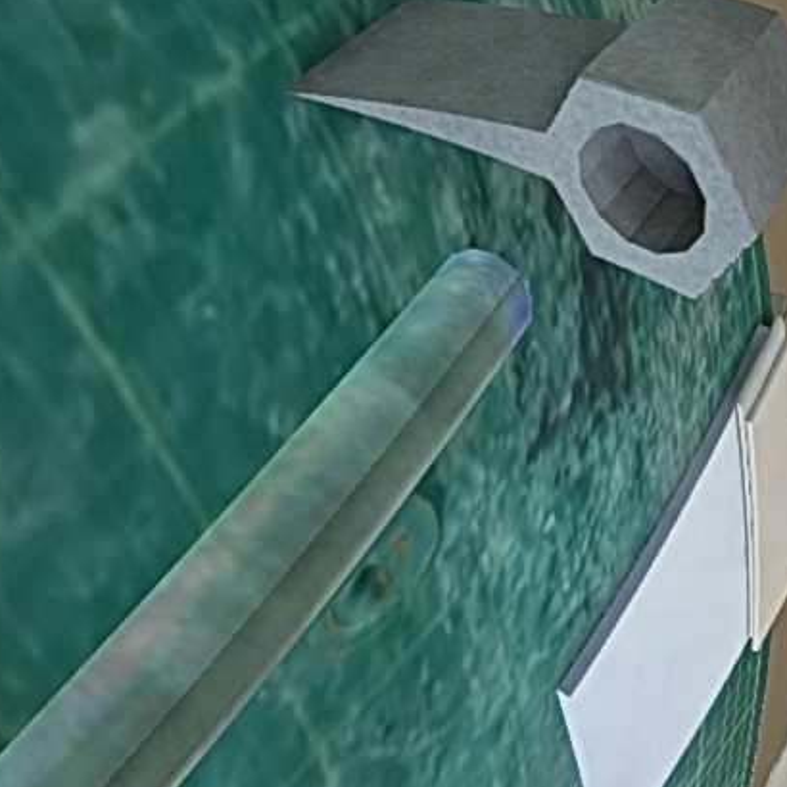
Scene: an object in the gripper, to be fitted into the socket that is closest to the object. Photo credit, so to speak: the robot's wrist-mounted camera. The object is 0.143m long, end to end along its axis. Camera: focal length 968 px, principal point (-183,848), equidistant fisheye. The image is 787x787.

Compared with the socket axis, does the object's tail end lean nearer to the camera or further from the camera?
nearer

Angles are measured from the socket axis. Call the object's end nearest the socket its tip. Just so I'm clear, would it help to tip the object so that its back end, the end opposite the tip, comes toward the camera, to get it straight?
No

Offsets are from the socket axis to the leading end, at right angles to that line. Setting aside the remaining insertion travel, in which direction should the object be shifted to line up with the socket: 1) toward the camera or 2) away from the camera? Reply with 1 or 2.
1

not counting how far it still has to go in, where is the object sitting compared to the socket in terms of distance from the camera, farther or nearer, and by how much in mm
farther, 3.9 mm
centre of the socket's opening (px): (641,190)
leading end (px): (491,288)
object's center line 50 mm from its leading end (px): (221,622)
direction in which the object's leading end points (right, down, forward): [0.69, -0.72, 0.08]
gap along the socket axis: 25.0 mm
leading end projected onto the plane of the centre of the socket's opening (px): (593,178)
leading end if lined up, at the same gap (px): (544,304)
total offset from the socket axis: 5.9 mm
